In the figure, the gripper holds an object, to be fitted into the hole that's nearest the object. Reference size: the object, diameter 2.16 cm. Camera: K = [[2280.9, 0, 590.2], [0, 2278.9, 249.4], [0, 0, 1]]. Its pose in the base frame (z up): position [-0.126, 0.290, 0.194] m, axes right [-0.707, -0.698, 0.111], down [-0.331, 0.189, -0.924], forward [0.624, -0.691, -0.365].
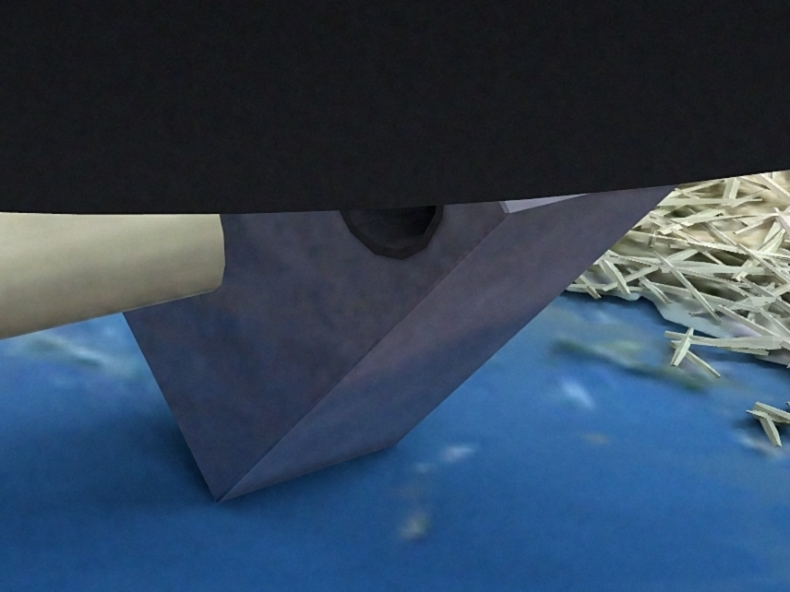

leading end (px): [197, 219]
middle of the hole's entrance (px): [383, 169]
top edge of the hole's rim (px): [365, 88]
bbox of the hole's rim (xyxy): [331, 88, 438, 248]
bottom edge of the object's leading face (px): [213, 291]
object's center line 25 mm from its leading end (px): [31, 255]
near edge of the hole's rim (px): [436, 157]
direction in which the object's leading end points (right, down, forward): [0.87, -0.21, 0.45]
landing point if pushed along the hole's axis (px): [352, 185]
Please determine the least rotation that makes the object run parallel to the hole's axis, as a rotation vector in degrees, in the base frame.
[7, 0, 16]
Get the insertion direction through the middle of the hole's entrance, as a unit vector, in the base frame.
[0.00, -1.00, 0.00]
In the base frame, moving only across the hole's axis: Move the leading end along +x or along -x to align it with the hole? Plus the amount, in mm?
-x, 7.0 mm
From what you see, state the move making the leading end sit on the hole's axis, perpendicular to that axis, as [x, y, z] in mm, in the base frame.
[-7.0, 0.0, 5.1]
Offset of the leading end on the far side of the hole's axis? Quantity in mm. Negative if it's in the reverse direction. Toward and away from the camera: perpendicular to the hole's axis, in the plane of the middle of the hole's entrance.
8.5
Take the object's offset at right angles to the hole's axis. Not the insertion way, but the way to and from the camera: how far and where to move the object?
8.5 mm closer to the camera
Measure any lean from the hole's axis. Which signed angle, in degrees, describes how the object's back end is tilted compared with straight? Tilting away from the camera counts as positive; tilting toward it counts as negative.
+17°
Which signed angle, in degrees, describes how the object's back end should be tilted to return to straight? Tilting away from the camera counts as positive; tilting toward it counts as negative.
-17°
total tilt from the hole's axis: 17°
